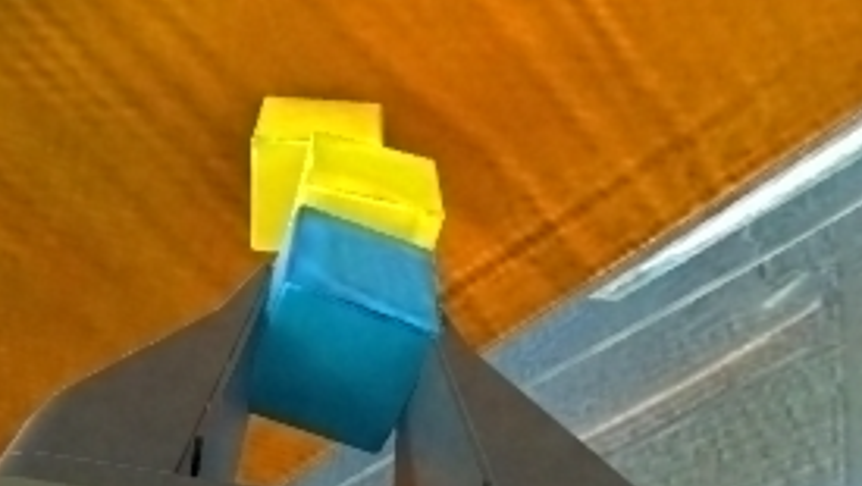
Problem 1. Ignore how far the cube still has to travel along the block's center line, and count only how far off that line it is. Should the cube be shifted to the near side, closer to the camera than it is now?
Yes
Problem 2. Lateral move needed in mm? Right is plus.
2 mm
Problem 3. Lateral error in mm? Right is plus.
-2 mm
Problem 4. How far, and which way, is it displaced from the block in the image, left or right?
2 mm left
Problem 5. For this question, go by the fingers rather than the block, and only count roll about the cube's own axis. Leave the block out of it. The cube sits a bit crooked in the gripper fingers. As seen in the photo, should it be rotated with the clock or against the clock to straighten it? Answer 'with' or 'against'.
against
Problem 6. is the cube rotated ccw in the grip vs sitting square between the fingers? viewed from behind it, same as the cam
no
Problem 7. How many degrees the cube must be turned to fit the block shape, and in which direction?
8.1° counterclockwise
